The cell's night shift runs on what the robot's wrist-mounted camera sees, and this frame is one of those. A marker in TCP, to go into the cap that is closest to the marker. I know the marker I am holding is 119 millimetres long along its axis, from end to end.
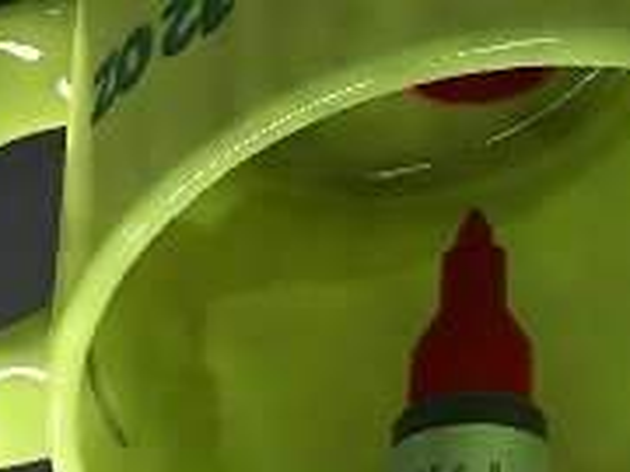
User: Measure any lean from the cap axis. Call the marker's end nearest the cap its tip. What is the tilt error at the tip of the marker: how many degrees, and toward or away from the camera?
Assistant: 11° away from the camera
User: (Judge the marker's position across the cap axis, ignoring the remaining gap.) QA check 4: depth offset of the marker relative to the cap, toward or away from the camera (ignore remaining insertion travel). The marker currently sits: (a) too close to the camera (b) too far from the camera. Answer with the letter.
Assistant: b
